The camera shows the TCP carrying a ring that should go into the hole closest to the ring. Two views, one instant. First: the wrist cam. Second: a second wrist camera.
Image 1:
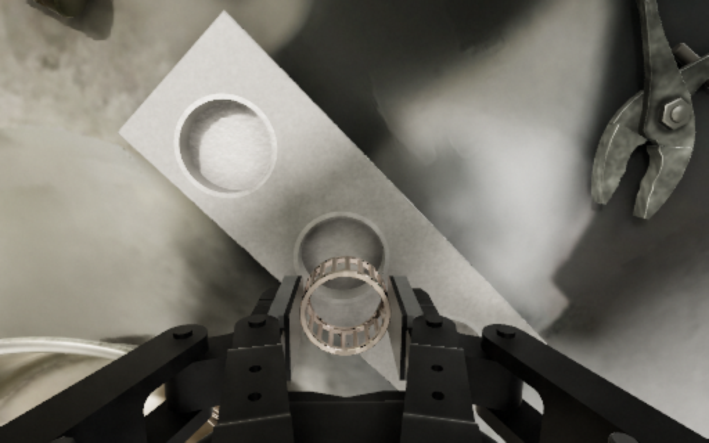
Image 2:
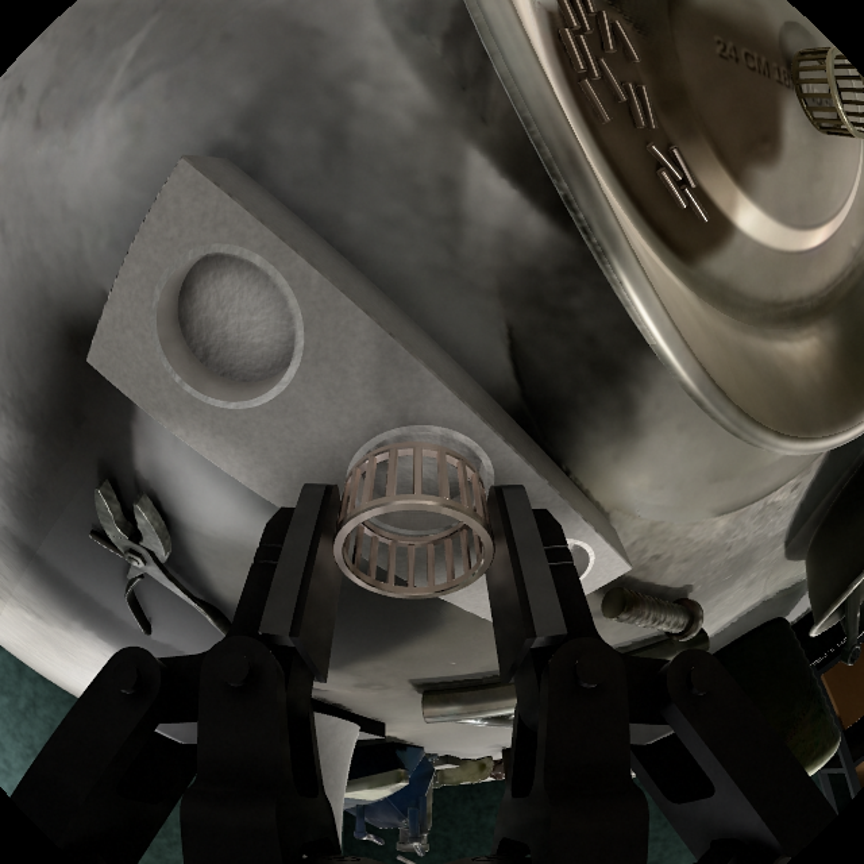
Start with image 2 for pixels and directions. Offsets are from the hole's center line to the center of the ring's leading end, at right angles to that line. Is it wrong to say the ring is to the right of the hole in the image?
Yes
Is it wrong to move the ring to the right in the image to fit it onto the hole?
No
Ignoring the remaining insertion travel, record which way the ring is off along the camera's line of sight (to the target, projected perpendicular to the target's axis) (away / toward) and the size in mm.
Toward, 10.5 mm
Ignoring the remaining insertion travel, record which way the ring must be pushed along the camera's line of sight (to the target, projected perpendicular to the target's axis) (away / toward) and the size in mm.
Away, 10.5 mm
